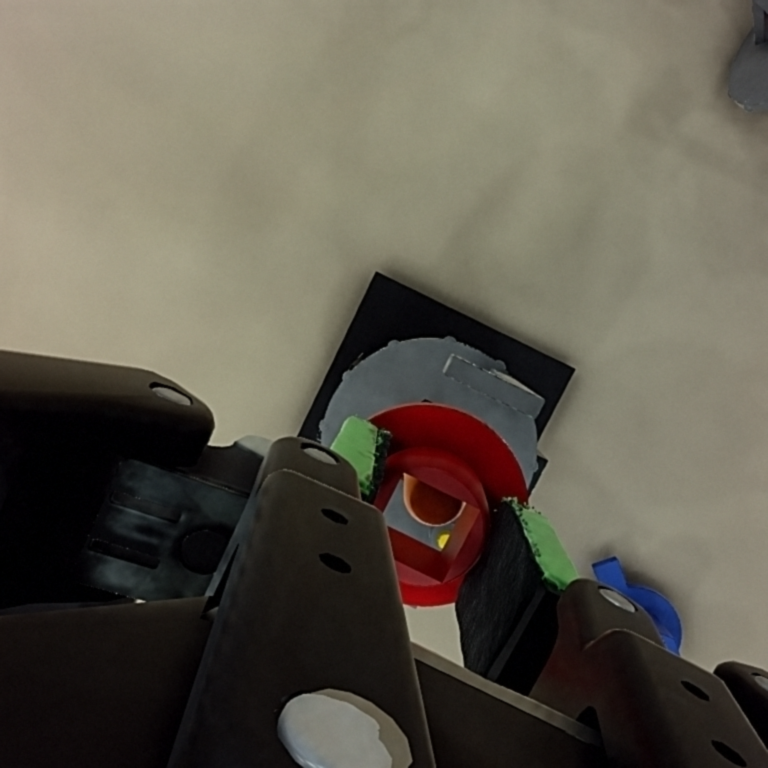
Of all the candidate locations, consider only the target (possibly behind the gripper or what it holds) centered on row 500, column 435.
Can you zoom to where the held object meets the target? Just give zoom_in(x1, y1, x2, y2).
zoom_in(310, 350, 630, 670)
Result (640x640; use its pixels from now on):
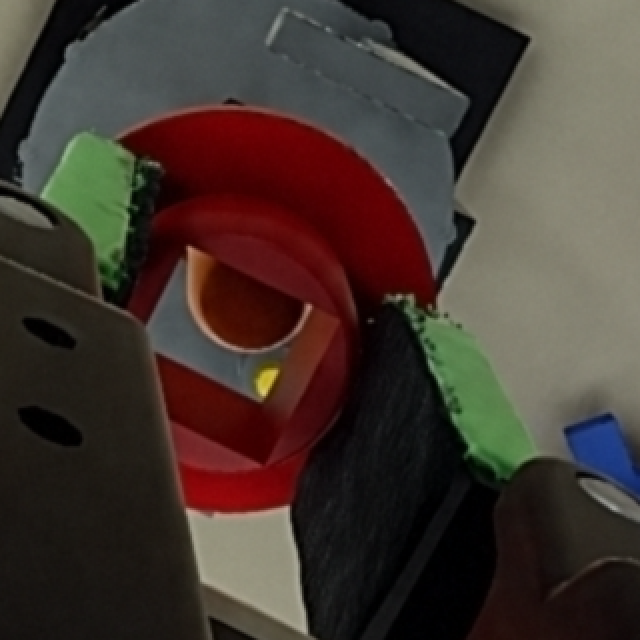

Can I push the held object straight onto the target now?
No. Shift the held object 2.5 mm right and 3.1 mm away from the camera. Then push it straight on.
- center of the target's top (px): (251, 300)
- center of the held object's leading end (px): (227, 304)
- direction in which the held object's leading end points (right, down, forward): [0.06, -0.12, 0.99]
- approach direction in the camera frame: [0.03, -0.11, 0.99]
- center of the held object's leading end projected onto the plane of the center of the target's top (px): (225, 274)
